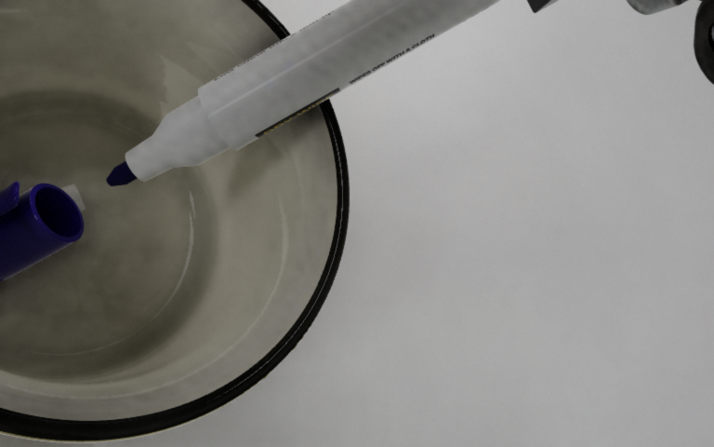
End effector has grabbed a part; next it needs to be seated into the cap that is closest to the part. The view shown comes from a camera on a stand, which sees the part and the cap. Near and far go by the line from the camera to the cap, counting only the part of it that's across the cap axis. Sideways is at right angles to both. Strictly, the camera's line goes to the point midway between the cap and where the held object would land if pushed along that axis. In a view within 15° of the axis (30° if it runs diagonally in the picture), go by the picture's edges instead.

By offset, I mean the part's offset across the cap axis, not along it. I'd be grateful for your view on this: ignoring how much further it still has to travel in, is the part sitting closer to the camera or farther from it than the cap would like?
closer
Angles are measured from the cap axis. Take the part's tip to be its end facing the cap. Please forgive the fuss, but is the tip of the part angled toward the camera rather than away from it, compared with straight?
Yes
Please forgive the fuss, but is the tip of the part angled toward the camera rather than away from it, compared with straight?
Yes
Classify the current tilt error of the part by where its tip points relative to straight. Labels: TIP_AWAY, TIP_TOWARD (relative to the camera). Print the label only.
TIP_TOWARD
